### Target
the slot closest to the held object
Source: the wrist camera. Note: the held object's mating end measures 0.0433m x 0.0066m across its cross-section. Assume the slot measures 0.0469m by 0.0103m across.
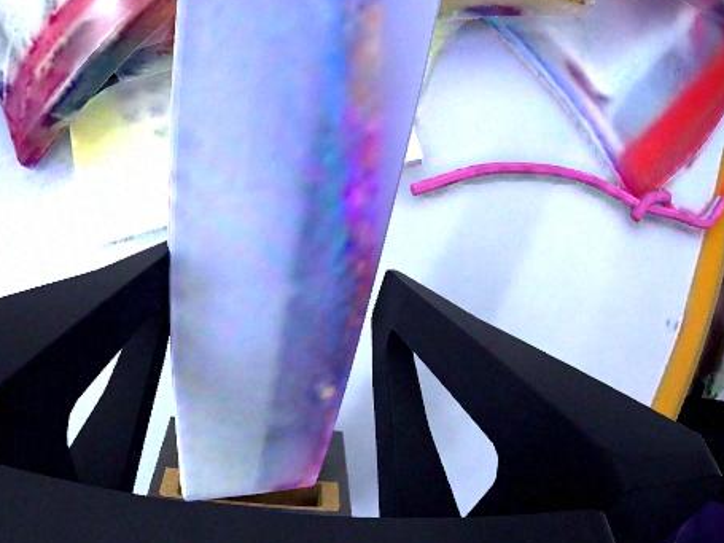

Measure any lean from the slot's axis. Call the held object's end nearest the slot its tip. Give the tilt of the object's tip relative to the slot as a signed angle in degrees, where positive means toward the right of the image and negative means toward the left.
-4°
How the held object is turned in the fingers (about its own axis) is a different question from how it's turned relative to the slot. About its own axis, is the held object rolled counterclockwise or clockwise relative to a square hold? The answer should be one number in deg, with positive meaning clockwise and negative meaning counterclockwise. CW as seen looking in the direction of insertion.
-16
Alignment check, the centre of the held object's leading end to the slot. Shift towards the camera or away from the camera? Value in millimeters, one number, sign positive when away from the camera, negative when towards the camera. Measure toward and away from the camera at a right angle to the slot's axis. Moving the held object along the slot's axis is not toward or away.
3.0
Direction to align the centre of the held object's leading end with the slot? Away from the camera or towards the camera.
Away
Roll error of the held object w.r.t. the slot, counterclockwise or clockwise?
Counterclockwise
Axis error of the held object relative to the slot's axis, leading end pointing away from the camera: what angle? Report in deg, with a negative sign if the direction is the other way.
5
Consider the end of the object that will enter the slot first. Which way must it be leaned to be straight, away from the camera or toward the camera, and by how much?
Toward the camera, 5°
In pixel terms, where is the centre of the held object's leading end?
[249, 487]
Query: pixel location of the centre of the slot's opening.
[250, 490]
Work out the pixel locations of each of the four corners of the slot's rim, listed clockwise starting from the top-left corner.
[181, 471], [321, 484], [322, 507], [176, 494]
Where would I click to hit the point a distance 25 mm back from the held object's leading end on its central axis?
[258, 436]
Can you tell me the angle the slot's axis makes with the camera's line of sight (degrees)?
40
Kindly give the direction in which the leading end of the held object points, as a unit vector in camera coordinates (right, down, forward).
[-0.13, 0.84, 0.52]
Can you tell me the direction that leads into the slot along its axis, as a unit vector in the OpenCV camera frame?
[-0.07, 0.90, 0.44]
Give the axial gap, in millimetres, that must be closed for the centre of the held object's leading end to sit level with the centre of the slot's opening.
5.3 mm
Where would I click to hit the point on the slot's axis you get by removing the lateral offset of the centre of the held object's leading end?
[251, 480]
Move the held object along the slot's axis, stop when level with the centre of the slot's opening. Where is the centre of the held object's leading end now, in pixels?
[248, 497]
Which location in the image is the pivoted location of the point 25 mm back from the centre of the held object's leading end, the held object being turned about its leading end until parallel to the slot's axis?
[253, 430]
